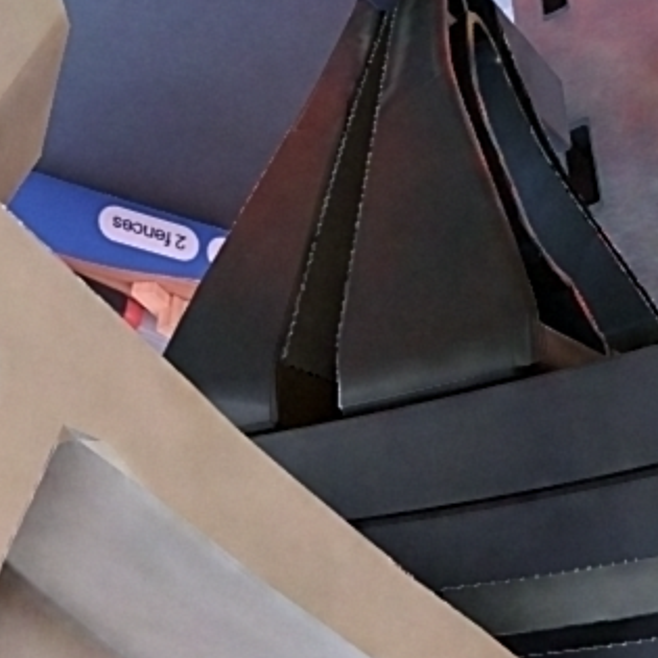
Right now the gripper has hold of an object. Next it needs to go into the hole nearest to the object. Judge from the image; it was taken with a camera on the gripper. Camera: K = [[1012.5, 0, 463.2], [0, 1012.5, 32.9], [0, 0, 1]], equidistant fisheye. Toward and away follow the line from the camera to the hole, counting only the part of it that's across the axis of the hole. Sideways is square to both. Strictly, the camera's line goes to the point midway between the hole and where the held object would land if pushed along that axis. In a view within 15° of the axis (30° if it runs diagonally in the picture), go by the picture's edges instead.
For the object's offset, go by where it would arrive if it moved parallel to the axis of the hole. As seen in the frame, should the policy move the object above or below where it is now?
Below
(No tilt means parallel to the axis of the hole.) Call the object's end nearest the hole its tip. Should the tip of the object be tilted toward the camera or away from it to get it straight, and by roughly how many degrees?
Toward the camera, 4°
